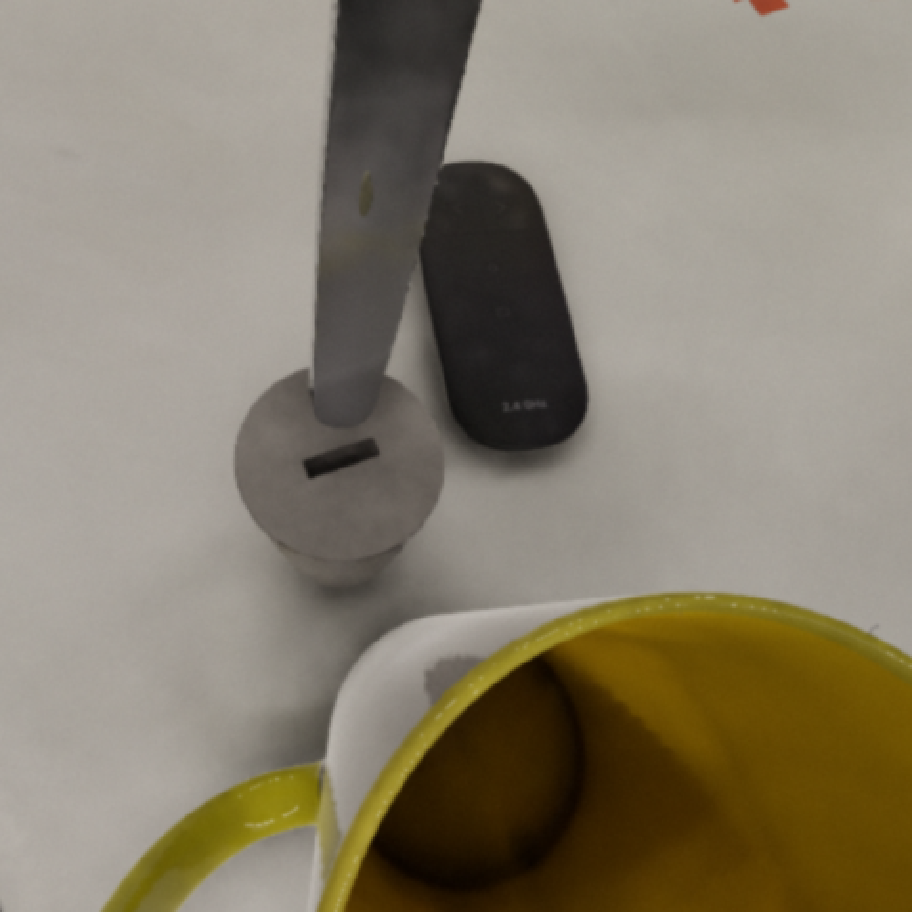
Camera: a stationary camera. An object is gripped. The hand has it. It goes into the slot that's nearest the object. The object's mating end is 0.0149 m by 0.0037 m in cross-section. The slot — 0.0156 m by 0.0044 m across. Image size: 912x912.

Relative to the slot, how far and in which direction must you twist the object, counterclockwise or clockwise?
Twist it 9° counterclockwise.
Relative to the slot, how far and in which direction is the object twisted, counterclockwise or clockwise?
It's twisted 9° clockwise.
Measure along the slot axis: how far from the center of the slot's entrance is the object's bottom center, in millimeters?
3.7 mm
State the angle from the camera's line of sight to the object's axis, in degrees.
57
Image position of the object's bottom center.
(339, 423)
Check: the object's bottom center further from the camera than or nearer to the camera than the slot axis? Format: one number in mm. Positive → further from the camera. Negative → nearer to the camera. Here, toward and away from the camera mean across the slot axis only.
5.5
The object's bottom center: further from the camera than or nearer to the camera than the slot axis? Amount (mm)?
5.5 mm further
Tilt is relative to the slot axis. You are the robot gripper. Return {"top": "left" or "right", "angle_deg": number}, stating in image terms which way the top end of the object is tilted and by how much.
{"top": "right", "angle_deg": 7}
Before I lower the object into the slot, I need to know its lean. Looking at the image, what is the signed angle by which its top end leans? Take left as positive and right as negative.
-7°
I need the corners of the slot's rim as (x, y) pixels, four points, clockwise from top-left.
(301, 460), (372, 436), (380, 455), (309, 479)
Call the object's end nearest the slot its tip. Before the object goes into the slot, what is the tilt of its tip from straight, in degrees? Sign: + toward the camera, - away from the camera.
+29°
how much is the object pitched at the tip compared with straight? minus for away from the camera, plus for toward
+29°
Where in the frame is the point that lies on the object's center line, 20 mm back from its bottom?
(356, 313)
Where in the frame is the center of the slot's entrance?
(341, 457)
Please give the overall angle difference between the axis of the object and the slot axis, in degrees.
30
